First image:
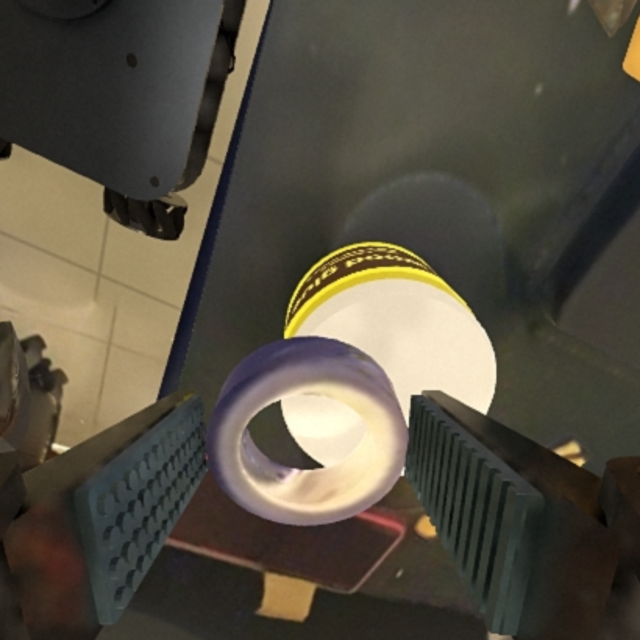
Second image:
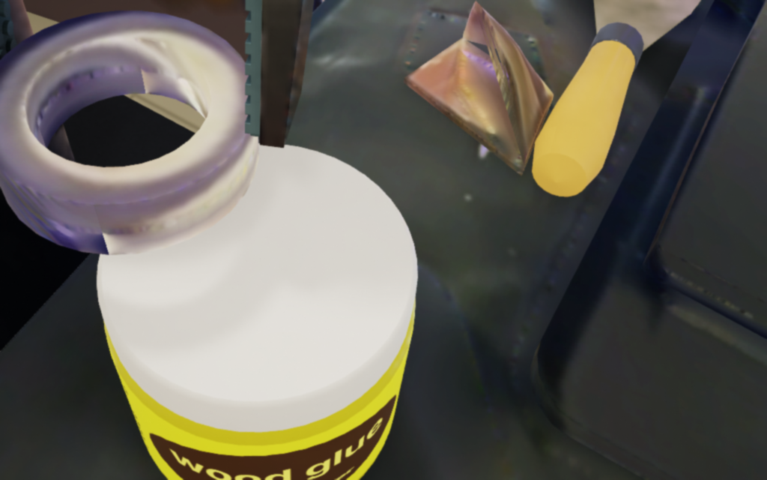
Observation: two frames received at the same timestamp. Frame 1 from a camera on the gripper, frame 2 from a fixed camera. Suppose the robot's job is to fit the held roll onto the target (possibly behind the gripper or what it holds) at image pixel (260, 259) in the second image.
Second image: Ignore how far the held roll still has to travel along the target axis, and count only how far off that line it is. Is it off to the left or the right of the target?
left

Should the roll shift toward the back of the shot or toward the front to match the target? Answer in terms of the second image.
Toward the front

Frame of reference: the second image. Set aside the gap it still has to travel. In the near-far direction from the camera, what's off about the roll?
It's too far from the camera.
